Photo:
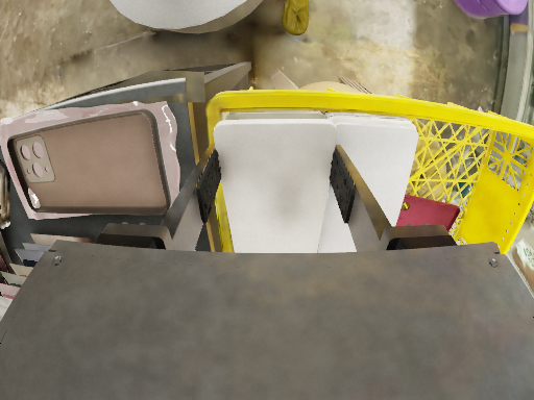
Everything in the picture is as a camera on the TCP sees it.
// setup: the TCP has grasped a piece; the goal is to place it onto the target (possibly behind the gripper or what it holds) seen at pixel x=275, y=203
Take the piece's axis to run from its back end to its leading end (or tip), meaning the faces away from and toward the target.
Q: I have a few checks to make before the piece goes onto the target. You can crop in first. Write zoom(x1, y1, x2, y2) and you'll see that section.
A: zoom(150, 70, 430, 350)
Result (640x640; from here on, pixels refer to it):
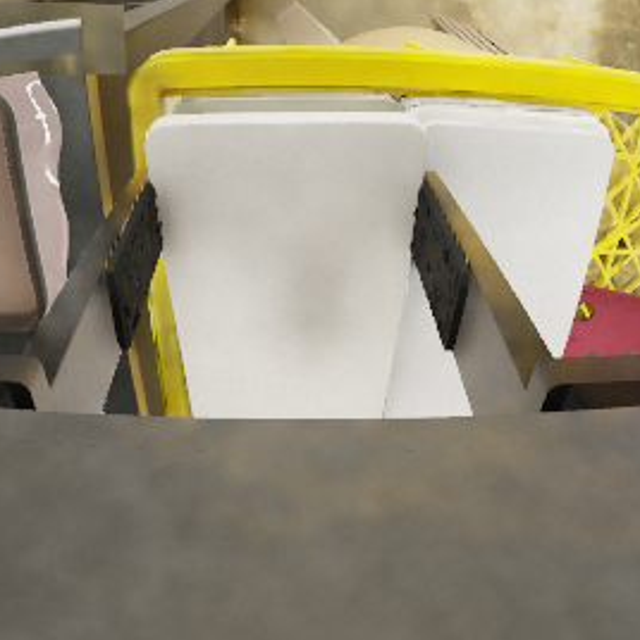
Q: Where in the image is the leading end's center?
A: (287, 327)
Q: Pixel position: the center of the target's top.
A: (286, 305)
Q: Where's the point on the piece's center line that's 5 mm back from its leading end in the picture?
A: (287, 338)
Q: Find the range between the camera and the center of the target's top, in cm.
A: 21.7 cm
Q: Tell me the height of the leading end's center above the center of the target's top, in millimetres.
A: 16.9 mm
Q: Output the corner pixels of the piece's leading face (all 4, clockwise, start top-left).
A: (142, 115), (427, 112), (371, 452), (203, 452)
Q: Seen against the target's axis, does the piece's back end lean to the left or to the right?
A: left
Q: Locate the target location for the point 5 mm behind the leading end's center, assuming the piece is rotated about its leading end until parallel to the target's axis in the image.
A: (287, 336)
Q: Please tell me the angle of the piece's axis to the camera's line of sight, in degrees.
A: 46 degrees
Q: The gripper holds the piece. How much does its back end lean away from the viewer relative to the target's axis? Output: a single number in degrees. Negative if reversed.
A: 11
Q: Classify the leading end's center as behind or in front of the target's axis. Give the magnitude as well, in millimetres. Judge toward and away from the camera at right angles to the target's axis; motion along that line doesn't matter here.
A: in front, 1.6 mm
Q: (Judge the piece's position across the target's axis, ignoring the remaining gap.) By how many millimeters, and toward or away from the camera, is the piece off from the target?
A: 1.6 mm toward the camera.
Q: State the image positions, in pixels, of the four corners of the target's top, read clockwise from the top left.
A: (167, 99), (404, 98), (368, 448), (201, 451)
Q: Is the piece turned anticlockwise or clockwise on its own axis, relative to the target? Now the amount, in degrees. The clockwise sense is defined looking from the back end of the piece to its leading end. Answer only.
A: anticlockwise, 1 degree
